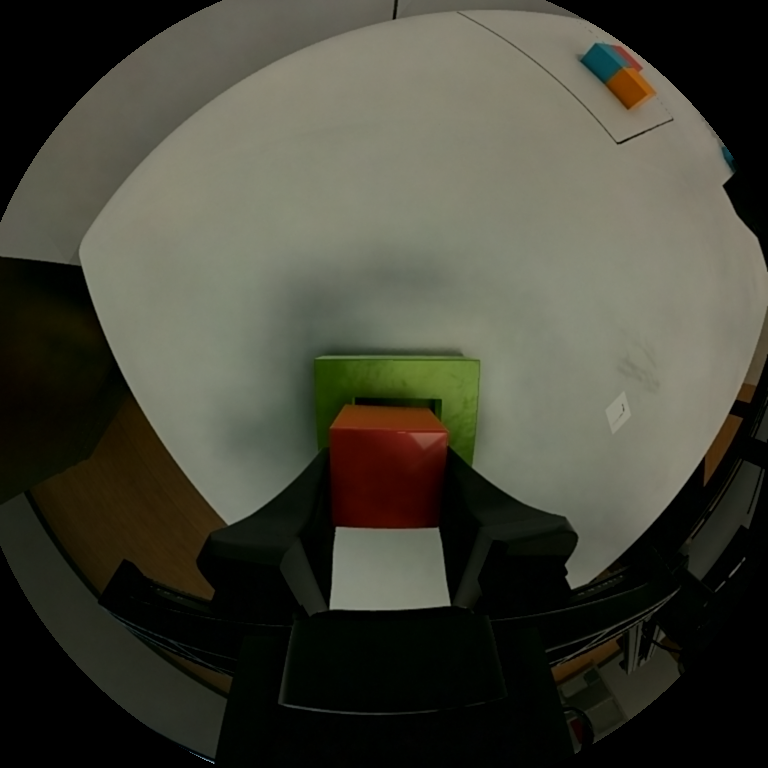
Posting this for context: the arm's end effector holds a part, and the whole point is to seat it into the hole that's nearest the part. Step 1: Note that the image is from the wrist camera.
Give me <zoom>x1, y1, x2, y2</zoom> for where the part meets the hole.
<zoom>270, 370, 480, 580</zoom>
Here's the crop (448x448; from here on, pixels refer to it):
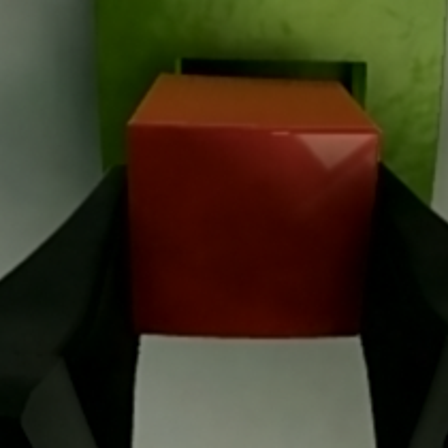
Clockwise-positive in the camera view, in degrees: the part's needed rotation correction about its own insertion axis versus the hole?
-2°
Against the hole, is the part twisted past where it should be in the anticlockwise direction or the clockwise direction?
clockwise
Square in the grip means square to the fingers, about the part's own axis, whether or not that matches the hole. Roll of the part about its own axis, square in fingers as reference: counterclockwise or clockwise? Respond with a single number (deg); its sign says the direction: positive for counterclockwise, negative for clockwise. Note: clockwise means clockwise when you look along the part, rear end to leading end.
-3
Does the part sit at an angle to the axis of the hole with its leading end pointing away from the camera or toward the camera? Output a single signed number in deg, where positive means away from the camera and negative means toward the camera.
3
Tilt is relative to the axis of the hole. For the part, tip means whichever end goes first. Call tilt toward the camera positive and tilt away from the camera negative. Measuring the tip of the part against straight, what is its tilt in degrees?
-3°
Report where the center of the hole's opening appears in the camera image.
(270, 150)
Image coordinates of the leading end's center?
(247, 163)
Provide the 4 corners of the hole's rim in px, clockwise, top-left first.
(174, 58), (367, 58), (357, 231), (179, 234)
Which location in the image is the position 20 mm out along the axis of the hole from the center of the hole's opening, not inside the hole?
(276, 183)
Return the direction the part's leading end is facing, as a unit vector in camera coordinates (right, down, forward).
[-0.01, -0.11, 0.99]
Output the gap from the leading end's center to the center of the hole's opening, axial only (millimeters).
8.8 mm
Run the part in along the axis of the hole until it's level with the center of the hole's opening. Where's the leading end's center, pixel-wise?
(246, 150)
